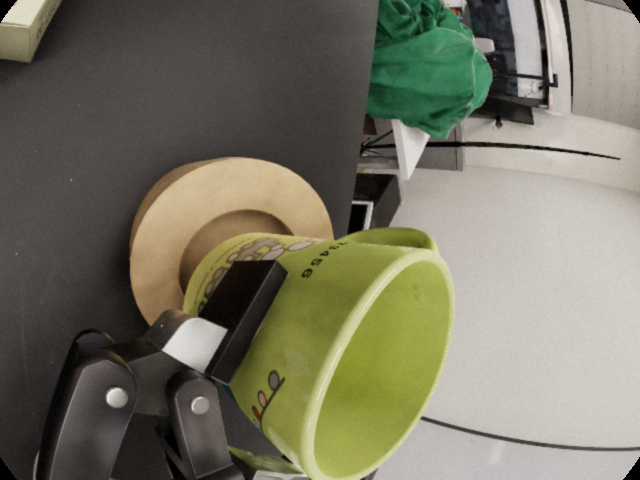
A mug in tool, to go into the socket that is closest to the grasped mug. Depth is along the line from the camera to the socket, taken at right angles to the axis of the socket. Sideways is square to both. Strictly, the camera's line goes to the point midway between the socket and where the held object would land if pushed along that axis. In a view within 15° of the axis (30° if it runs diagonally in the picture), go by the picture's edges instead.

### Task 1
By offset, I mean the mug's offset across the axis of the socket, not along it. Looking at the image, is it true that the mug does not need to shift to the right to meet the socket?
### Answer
No
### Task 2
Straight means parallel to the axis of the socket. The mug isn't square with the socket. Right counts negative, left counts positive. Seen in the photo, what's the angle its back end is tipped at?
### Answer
-15°
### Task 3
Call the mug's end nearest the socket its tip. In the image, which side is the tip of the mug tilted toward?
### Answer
Left
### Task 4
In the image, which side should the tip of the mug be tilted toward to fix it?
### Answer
Right
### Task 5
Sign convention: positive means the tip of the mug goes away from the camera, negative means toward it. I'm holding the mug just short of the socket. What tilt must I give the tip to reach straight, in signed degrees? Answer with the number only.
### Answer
-7
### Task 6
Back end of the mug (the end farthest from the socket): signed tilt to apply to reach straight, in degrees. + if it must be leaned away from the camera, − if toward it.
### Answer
7°
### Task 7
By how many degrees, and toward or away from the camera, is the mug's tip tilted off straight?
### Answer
7 degrees, away from the camera.
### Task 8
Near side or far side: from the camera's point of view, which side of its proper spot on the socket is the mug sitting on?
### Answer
Far side
